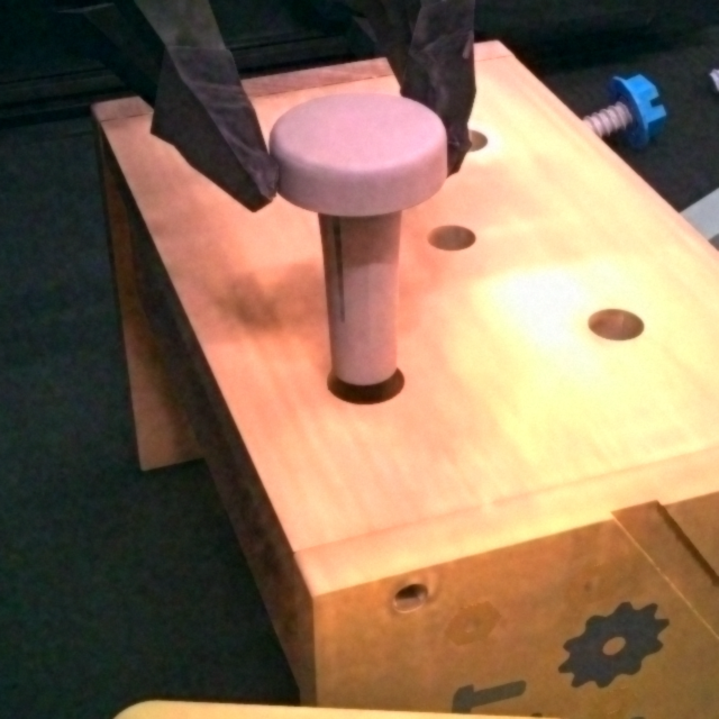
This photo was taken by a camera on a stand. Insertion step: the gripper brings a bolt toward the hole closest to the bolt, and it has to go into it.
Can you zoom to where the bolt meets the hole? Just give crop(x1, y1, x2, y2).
crop(200, 140, 500, 440)
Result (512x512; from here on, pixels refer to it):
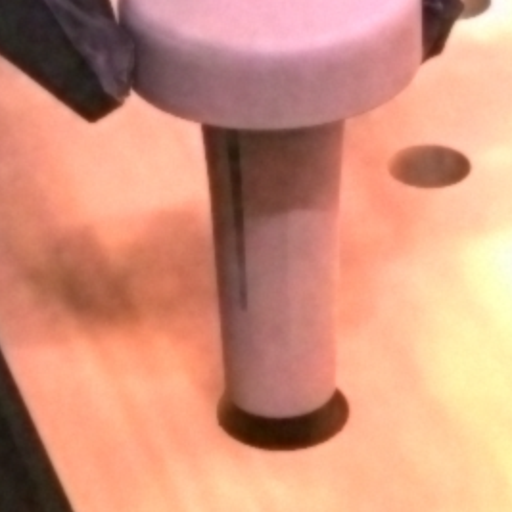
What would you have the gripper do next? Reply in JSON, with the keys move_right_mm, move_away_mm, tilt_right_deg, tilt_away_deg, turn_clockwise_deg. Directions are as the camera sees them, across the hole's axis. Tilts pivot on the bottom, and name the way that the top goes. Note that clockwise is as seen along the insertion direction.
{"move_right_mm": 0.2, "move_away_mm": -1.7, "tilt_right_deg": 1, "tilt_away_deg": 0, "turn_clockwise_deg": 0}
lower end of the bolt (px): (280, 386)
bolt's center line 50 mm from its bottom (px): (269, 24)
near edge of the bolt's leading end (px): (281, 420)
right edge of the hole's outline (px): (349, 409)
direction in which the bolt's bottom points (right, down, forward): [0.03, 0.81, 0.58]
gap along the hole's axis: 2 mm
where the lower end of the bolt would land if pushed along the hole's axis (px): (280, 402)
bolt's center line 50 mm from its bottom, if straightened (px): (276, 25)
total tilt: 1°
